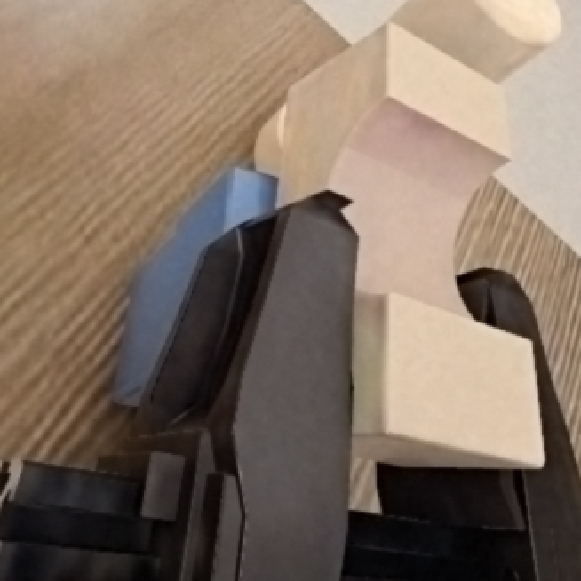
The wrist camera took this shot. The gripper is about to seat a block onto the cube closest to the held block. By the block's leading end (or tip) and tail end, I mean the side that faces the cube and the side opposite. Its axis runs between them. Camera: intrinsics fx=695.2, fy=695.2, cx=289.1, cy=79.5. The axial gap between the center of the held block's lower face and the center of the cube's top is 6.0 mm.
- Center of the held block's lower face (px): [338, 261]
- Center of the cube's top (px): [296, 252]
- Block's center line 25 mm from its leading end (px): [443, 223]
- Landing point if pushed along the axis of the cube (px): [320, 272]
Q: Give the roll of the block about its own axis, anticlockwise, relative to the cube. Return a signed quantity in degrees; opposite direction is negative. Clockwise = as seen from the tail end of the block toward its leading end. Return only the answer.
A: -1
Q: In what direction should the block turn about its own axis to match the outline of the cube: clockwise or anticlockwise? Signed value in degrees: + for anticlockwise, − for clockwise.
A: +1
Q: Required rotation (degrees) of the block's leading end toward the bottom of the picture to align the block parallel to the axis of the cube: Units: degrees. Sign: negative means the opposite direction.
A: +9
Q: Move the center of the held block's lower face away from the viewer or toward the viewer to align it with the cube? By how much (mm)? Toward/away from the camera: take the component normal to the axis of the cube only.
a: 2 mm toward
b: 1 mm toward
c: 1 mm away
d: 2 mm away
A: a
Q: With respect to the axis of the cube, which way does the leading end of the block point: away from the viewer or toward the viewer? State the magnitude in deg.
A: Toward, 2°
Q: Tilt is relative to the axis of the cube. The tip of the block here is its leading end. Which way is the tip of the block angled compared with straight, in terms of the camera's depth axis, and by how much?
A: Toward the camera, 2°
